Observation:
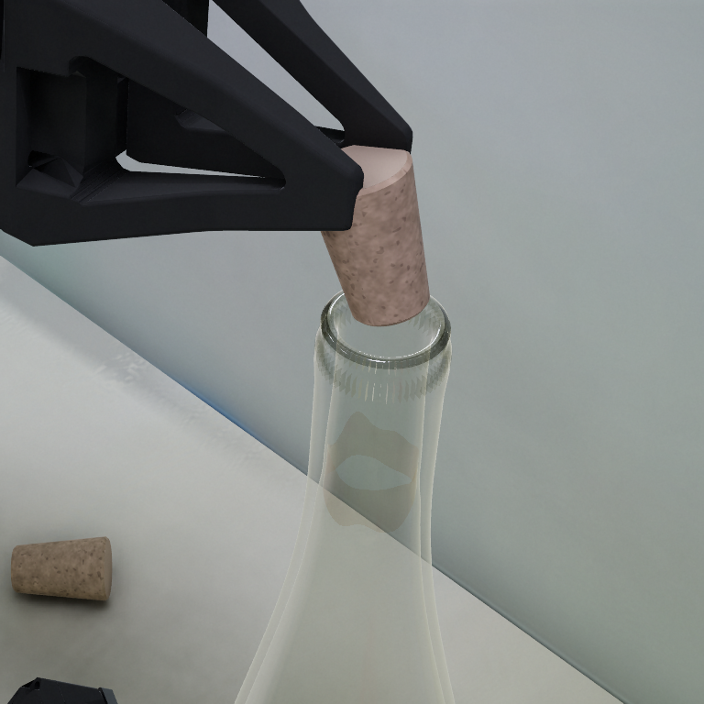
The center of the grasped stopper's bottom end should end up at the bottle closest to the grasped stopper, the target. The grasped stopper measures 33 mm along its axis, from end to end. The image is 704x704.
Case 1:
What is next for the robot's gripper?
Tilt the grasped stopper's upper end 17.1° right and 10.4° to the near side, pivoting on its lower end. Move the grasped stopper 0.8 mm left and 1.6 mm to the far side. Then guide it straight in.
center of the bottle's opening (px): (386, 320)
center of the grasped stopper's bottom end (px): (391, 307)
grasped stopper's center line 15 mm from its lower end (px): (376, 245)
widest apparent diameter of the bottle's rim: 103 px
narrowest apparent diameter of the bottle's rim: 67 px
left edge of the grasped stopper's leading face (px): (352, 313)
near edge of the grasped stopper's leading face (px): (387, 328)
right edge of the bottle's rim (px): (438, 325)
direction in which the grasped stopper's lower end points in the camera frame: [0.22, 0.84, 0.49]
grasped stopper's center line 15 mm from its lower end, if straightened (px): (396, 252)
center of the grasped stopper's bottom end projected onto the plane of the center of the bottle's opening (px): (389, 325)
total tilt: 20.0°
